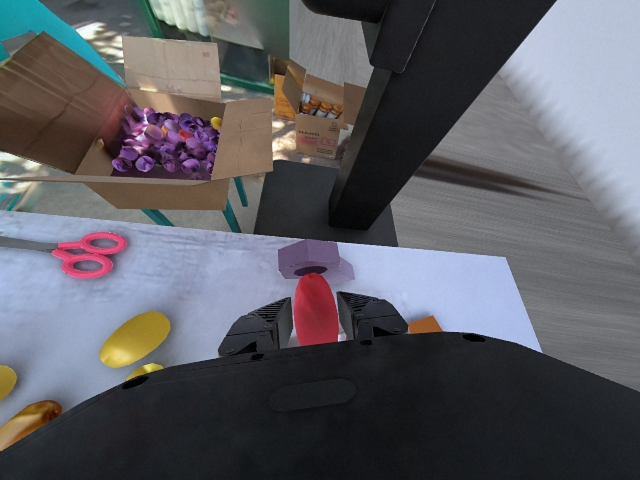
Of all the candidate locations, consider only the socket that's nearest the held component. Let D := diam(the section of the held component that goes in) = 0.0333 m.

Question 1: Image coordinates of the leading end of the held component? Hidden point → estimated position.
(310, 273)

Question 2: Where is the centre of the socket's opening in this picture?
(310, 271)

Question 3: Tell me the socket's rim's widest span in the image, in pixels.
35 px

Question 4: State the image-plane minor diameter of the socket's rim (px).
9 px

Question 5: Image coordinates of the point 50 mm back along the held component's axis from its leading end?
(317, 330)

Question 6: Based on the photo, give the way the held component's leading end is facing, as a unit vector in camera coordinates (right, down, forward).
[-0.14, -0.89, 0.42]

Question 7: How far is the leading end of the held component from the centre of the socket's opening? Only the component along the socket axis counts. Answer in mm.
4 mm

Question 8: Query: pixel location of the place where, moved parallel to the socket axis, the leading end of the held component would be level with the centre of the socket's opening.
(310, 269)

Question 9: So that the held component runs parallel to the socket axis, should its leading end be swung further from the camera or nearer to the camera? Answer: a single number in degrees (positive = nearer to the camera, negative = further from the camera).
0

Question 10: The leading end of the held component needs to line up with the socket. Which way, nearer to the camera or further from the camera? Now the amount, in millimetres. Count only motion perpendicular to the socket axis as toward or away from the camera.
Unclear from this view: probably between 4 mm nearer and 11 mm further. I'd look again from closer, or from another side.
